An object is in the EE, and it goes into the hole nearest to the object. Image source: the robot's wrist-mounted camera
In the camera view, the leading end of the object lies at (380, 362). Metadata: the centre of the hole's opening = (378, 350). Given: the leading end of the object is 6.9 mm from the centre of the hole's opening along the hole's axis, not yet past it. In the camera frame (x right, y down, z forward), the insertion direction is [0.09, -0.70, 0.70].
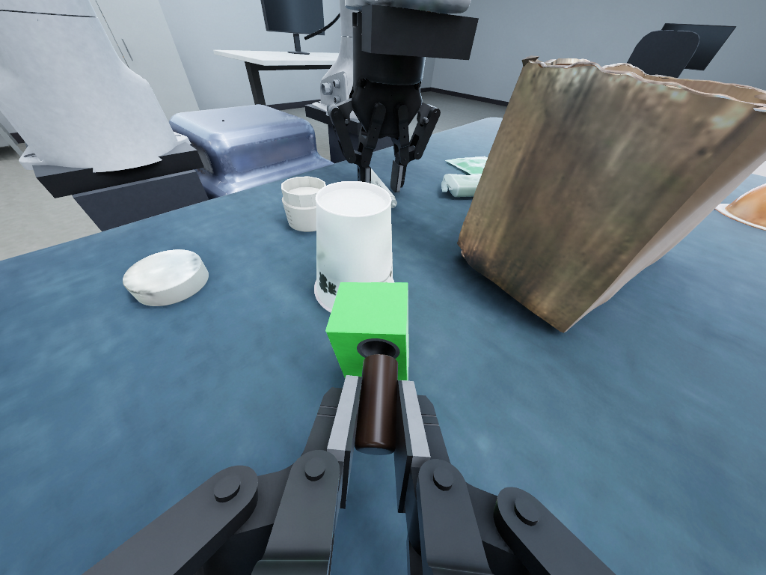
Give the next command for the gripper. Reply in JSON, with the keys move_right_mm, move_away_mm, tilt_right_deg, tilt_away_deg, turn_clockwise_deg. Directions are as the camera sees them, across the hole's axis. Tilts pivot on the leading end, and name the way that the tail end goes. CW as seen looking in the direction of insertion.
{"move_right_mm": -1.7, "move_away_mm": 1.9, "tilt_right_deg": -2, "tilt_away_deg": -1, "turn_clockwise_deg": 0}
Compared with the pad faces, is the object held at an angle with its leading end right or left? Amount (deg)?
0°
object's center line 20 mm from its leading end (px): (377, 409)
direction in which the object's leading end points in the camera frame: [0.06, -0.72, 0.69]
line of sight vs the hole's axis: 59°
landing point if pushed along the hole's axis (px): (382, 349)
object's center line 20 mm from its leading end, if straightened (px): (375, 408)
